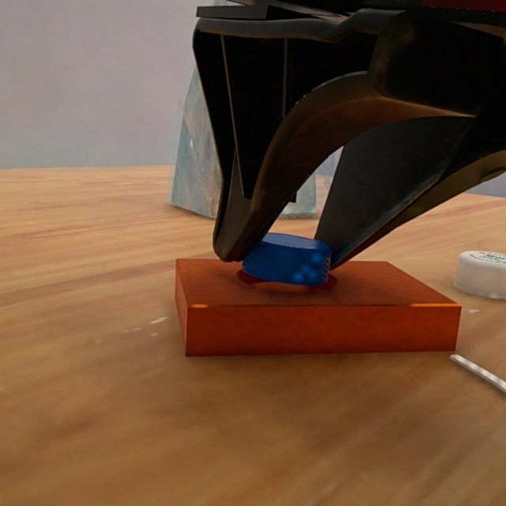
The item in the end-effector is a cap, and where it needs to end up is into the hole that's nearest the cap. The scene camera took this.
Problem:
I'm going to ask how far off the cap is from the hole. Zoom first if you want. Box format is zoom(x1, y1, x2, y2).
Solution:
zoom(200, 170, 390, 360)
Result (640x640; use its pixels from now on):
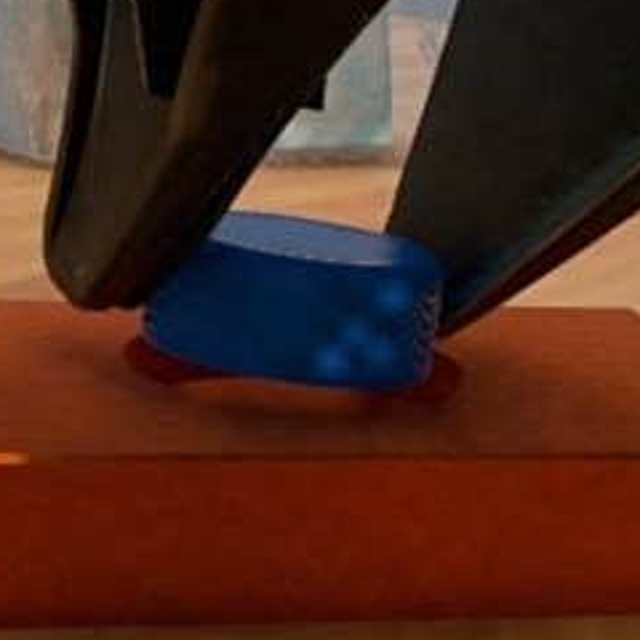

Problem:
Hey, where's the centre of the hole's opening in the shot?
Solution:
(293, 360)

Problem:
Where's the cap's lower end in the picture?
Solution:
(283, 348)

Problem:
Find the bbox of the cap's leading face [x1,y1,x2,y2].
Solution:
[138, 312, 428, 390]

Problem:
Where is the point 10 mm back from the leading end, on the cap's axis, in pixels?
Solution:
(298, 255)

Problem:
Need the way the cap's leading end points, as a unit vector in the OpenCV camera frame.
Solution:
[-0.14, 0.97, 0.19]

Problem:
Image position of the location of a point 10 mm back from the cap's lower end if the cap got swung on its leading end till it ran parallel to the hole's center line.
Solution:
(291, 254)

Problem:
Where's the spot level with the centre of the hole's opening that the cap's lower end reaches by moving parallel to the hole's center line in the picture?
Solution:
(282, 368)

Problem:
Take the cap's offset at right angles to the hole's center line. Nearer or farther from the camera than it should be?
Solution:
nearer

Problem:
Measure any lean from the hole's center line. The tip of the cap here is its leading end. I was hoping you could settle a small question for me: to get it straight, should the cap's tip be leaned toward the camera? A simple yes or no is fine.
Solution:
No

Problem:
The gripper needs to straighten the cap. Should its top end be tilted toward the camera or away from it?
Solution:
toward

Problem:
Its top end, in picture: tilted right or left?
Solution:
right
